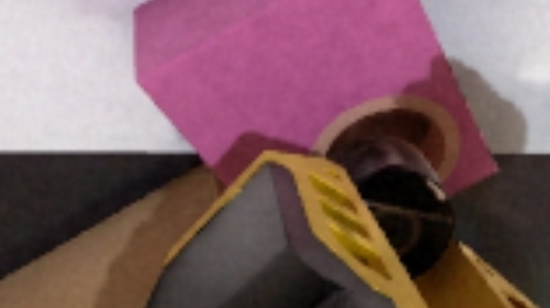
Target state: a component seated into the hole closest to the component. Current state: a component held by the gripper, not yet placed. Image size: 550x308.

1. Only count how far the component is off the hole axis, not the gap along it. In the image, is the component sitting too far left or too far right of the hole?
Left
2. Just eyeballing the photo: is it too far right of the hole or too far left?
It's too far left.
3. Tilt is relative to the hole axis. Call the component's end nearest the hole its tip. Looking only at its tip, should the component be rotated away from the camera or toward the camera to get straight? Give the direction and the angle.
Toward the camera, 15.8°
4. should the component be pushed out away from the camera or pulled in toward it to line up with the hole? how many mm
pulled in toward the camera, 4.0 mm
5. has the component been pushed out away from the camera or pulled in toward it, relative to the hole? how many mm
pushed out away from the camera, 4.0 mm
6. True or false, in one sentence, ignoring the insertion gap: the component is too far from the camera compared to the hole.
True, it is too far from the camera.
